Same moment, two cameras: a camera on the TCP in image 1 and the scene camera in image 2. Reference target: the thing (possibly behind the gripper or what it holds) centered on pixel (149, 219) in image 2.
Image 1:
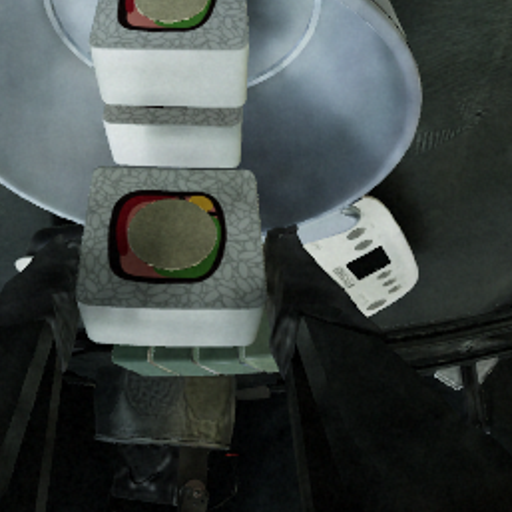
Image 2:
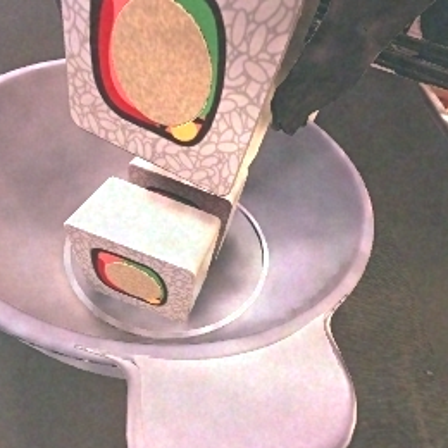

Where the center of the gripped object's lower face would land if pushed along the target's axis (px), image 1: [174, 114]
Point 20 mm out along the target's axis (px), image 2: [148, 158]
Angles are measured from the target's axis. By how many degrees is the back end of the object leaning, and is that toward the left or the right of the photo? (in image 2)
7°, toward the right.
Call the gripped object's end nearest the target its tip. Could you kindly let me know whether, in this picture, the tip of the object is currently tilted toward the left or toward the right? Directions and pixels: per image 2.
The tip is tilted toward the left.
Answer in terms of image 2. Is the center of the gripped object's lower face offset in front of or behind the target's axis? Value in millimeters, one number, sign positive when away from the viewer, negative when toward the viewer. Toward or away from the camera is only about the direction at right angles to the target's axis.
+14
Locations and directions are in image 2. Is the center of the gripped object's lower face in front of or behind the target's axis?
Behind
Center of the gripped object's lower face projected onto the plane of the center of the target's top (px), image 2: [176, 188]
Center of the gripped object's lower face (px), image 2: [177, 182]
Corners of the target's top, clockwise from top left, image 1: [104, 123], [239, 126], [239, 168], [116, 165]
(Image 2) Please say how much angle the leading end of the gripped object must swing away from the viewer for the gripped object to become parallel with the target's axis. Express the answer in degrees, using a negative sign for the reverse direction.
+5
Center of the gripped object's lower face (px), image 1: [173, 120]
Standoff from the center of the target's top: 2 mm
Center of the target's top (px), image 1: [174, 147]
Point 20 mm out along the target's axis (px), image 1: [168, 210]
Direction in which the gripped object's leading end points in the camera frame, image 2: [-0.32, 0.66, 0.68]
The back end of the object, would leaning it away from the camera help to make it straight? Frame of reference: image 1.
Yes
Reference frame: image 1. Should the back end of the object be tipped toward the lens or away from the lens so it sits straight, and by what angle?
Away from the lens, 8°
